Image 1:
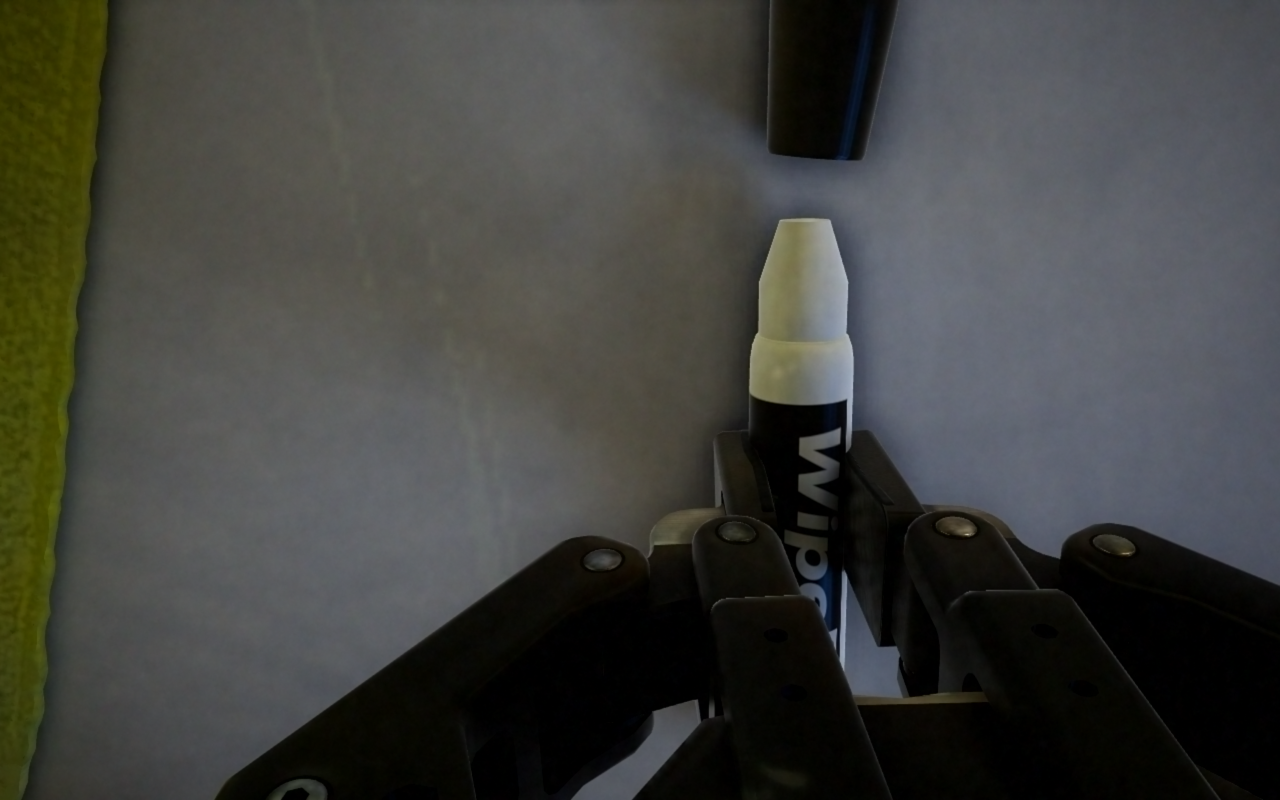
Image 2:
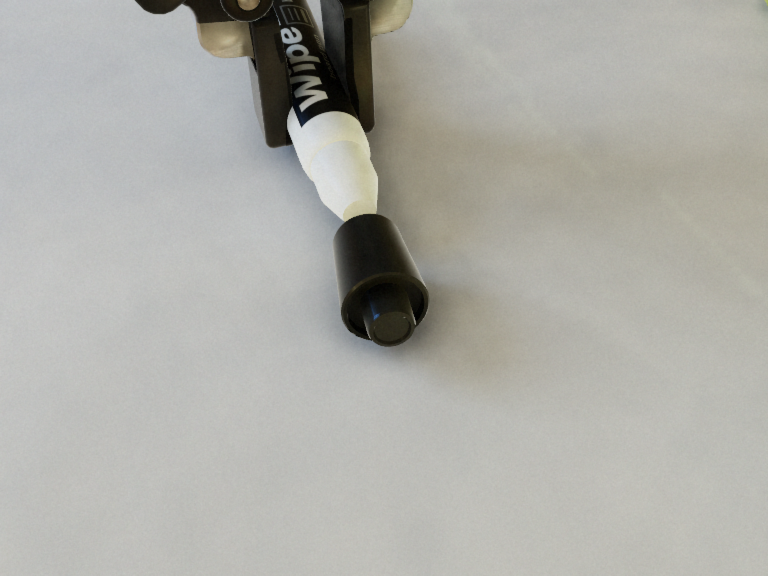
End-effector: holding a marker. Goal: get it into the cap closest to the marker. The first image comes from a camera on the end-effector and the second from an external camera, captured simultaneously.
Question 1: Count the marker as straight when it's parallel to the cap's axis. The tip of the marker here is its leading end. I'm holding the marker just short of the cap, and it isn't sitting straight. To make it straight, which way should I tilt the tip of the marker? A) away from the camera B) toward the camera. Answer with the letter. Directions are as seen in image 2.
B
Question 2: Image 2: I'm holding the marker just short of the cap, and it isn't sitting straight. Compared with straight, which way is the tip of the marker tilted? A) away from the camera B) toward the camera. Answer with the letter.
A
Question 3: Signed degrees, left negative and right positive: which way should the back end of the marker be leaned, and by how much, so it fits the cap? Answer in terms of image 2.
+4°
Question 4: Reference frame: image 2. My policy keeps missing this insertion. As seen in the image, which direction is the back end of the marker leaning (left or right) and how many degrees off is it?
Left, 4 degrees
